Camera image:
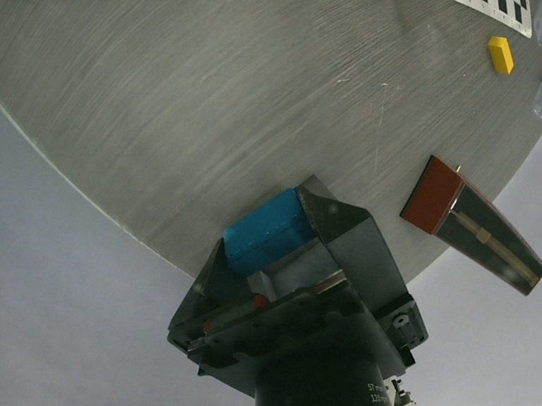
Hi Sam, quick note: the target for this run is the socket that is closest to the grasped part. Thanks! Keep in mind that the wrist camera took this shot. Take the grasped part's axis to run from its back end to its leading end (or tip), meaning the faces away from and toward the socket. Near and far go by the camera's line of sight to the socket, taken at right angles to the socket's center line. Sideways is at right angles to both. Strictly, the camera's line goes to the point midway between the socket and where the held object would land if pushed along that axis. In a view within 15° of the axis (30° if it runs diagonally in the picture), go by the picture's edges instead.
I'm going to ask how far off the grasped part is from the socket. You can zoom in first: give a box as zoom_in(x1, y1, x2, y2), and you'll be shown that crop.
zoom_in(200, 190, 380, 370)
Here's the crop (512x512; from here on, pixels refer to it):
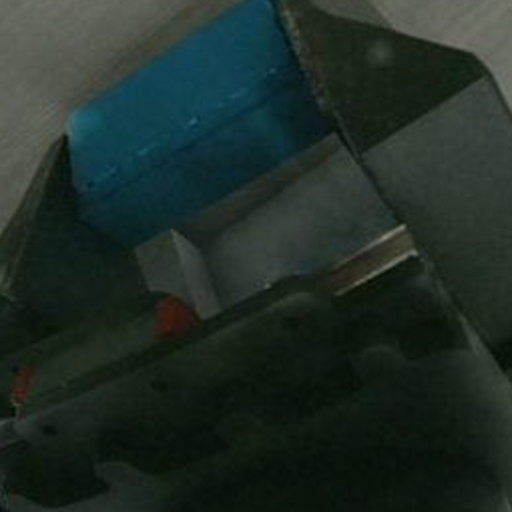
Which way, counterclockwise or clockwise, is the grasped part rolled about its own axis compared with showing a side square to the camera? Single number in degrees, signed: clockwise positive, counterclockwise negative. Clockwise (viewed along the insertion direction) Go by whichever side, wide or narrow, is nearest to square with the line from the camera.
21
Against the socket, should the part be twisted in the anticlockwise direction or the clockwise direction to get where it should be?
anticlockwise
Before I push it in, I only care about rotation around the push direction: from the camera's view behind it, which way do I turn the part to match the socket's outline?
Counterclockwise
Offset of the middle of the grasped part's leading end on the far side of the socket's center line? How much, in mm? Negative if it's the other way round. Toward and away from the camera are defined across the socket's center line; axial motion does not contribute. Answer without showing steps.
13.2
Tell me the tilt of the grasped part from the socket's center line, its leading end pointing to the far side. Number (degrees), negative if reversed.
4
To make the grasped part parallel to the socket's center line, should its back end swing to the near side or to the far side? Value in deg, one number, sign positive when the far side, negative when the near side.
4
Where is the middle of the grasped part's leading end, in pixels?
(222, 142)
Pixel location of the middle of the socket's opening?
(288, 203)
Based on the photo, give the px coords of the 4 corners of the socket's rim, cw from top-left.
(170, 227), (367, 84), (431, 170), (201, 327)
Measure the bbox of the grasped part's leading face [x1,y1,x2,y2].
[114, 35, 355, 251]
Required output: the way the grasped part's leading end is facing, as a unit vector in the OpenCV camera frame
[0.54, 0.60, 0.60]
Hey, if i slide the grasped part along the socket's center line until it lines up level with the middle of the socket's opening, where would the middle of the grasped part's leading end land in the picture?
(261, 179)
